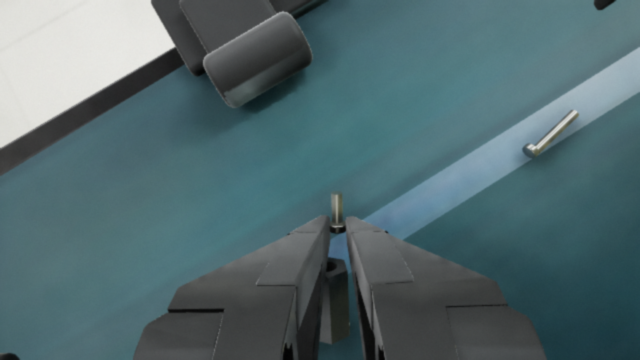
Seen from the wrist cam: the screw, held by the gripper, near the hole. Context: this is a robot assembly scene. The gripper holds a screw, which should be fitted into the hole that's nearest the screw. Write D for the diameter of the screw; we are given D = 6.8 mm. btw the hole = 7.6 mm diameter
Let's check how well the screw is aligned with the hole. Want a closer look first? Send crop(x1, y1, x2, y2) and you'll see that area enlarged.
crop(260, 180, 380, 300)
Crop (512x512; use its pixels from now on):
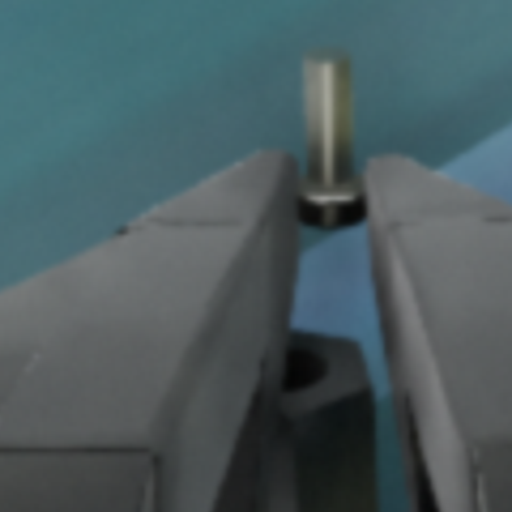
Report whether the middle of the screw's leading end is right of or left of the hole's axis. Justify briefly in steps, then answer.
Leading end at (332, 215), hole at (282, 369)
Gap along the axis ≈ 10.3 mm
Pushed straight in, it lands at (337, 322)
Its miss has a component of 56.2 px right
Scale that way ≈ 11.7 px/mm
Offset = 56.2 / 11.7 = 4.8 mm
=> right
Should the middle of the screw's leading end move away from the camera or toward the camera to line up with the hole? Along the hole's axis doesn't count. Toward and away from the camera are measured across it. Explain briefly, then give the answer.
Leading end at (332, 215), hole at (282, 369)
Gap along the axis ≈ 10.3 mm
Pushed straight in, it lands at (337, 322)
Its miss has a component of 44.4 px away from the camera
Scale that way ≈ 5.48 px/mm
Offset = 44.4 / 5.48 = 8.1 mm
=> toward
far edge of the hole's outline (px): (282, 348)
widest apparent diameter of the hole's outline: 91 px
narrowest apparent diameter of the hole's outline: 44 px
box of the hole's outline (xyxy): [237, 348, 328, 392]
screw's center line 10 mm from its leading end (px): (330, 106)
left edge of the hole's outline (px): (237, 371)
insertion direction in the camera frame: [0.05, 0.95, 0.30]
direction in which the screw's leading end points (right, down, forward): [0.04, 0.95, 0.30]
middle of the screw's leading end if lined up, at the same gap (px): (277, 257)
